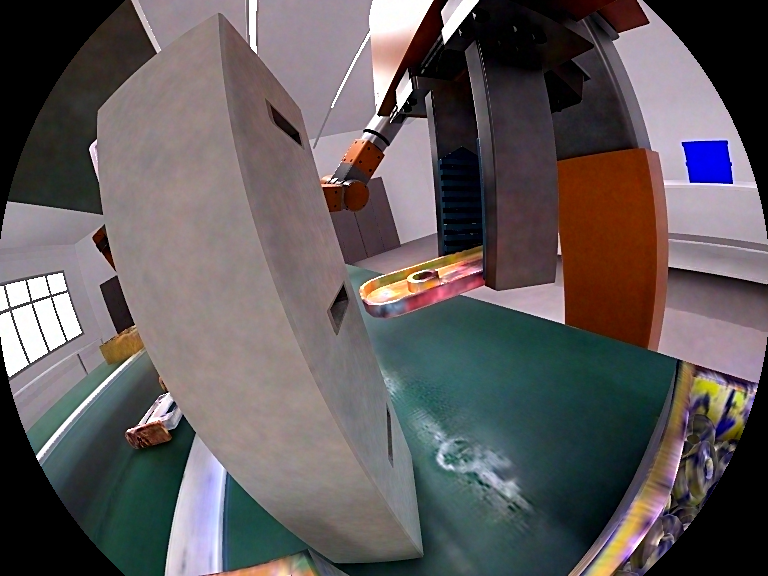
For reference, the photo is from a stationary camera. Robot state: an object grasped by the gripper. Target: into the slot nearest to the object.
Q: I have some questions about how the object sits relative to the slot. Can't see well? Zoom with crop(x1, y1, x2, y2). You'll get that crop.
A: crop(310, 170, 610, 470)
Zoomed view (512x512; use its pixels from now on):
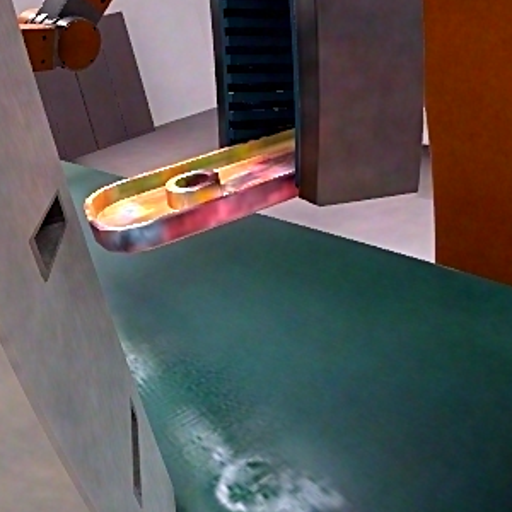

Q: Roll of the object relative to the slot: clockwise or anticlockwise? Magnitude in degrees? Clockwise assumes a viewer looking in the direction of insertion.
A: Anticlockwise, 6°

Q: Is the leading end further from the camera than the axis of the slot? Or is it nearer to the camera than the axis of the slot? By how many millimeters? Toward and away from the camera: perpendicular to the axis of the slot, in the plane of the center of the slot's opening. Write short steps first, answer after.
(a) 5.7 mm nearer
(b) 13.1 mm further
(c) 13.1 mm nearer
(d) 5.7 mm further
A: Leading end at (90, 226), slot at (52, 228)
Gap along the axis ≈ 5.5 mm
Pushed straight in, it lands at (61, 234)
Its miss has a component of 7.1 px further from the camera
Scale that way ≈ 1.25 px/mm
Offset = 7.1 / 1.25 = 5.7 mm
Answer: d

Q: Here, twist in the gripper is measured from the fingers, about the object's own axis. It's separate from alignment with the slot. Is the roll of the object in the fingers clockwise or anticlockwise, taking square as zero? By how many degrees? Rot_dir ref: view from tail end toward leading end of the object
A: Anticlockwise, 5°

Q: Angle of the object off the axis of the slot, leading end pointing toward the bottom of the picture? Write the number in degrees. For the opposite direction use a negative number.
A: 3

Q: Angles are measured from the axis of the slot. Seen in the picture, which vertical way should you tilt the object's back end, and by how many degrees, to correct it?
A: Down, 3°

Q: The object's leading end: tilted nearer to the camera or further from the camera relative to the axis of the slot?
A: Nearer

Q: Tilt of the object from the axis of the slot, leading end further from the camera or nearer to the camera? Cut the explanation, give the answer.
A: Nearer

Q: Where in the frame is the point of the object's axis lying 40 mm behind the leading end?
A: (286, 161)

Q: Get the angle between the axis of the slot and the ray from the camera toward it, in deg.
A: 77°

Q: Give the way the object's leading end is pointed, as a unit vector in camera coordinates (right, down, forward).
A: [-0.94, 0.31, -0.11]

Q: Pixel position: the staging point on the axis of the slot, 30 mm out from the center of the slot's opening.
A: (226, 180)

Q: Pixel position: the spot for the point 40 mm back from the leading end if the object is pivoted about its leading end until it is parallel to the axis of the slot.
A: (302, 167)

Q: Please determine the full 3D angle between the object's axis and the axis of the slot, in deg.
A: 10°
